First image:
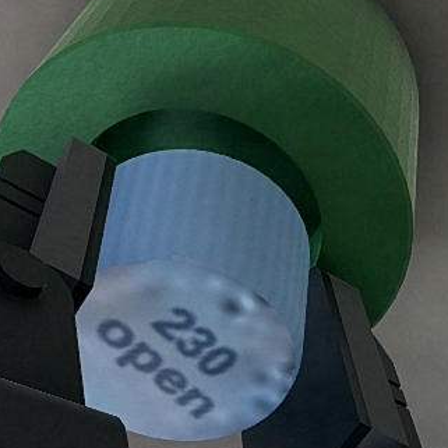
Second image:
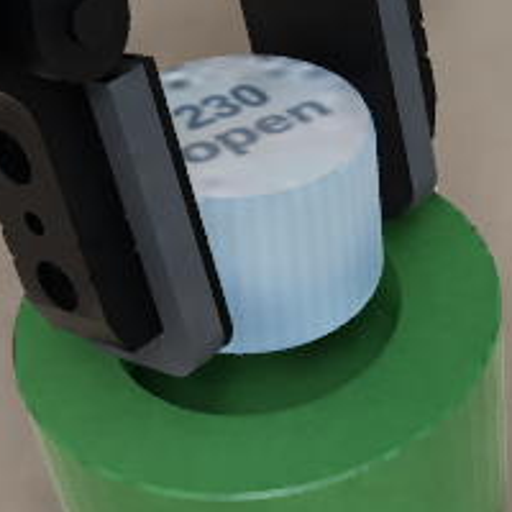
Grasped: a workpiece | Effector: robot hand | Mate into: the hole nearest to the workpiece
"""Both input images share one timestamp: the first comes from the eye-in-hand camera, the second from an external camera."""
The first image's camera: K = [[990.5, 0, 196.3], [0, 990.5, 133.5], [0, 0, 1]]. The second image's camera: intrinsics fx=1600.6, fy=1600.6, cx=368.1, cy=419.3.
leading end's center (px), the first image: (191, 244)
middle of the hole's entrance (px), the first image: (192, 222)
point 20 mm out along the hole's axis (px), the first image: (159, 308)
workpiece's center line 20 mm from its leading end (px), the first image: (173, 343)
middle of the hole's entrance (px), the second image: (255, 305)
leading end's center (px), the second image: (250, 270)
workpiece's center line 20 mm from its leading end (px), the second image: (238, 137)
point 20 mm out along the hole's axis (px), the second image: (232, 187)
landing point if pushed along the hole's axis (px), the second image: (256, 300)
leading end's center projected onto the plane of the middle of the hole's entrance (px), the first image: (198, 223)
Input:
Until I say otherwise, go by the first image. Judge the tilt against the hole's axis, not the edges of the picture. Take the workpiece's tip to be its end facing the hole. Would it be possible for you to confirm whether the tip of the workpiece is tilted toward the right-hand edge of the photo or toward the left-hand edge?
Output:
It is tilted toward the left-hand edge.
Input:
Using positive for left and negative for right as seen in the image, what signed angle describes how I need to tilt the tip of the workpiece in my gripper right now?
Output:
-7°
